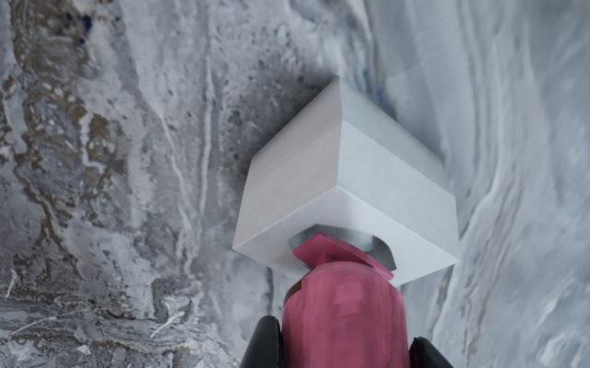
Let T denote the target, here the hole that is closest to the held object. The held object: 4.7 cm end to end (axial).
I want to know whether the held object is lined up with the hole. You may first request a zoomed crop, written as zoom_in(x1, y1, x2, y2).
zoom_in(200, 98, 470, 368)
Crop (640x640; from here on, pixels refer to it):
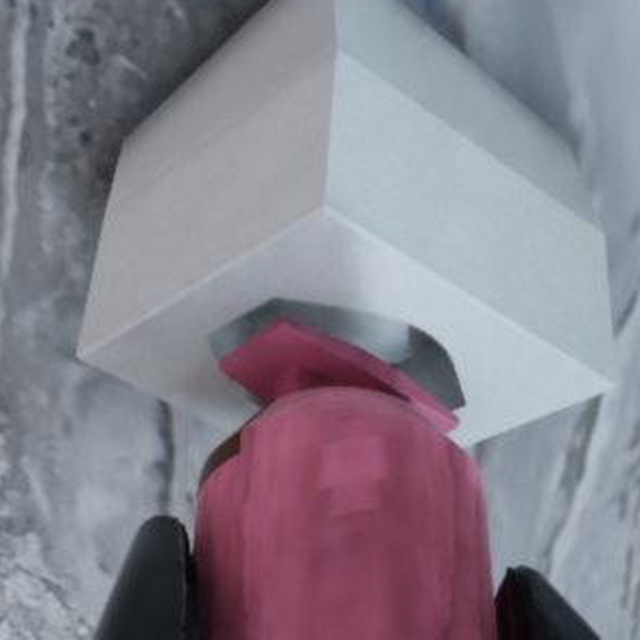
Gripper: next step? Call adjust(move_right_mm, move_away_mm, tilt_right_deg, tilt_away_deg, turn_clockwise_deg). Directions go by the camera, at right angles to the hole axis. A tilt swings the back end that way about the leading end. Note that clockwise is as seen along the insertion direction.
adjust(-0.5, 0.2, -3, 7, 0)
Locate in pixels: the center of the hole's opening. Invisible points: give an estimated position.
(337,371)
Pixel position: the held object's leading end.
(341,382)
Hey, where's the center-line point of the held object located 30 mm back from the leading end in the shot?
(339,603)
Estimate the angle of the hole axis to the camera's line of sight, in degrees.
59.5°
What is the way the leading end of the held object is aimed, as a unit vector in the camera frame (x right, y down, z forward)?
[0.07, -0.71, 0.71]
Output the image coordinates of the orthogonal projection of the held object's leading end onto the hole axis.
(337,382)
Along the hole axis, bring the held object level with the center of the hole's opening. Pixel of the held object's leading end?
(341,371)
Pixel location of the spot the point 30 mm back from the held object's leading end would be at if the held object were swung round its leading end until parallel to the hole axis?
(326,618)
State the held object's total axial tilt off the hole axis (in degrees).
7.9°
